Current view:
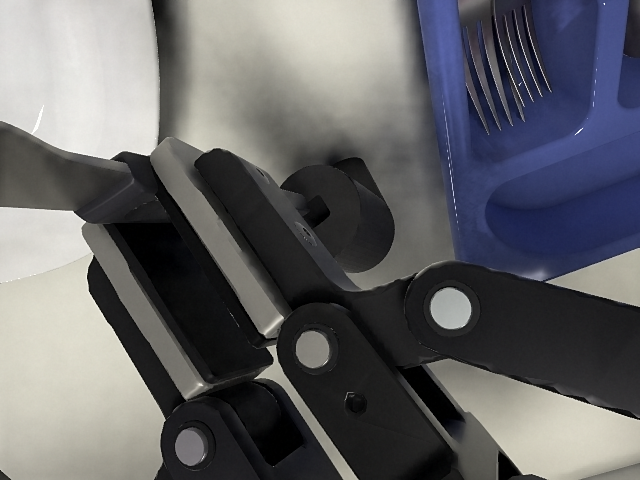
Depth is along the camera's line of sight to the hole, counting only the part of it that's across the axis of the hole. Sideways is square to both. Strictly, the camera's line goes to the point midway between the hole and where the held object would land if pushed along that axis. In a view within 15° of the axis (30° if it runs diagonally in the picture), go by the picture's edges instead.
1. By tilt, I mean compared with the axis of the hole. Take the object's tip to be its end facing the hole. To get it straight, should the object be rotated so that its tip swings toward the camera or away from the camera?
Toward the camera

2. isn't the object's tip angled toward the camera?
no

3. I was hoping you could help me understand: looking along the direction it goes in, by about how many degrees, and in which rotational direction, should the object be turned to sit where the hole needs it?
6° counterclockwise

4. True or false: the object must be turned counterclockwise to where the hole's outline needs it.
True

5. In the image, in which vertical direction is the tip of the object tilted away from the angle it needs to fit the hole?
Up

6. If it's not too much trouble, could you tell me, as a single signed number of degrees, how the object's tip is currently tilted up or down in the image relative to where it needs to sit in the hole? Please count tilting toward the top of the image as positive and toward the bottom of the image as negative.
+4°

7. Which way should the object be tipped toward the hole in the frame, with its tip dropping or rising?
dropping

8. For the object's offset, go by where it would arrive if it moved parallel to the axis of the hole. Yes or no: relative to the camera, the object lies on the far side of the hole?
Yes

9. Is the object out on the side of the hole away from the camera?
Yes
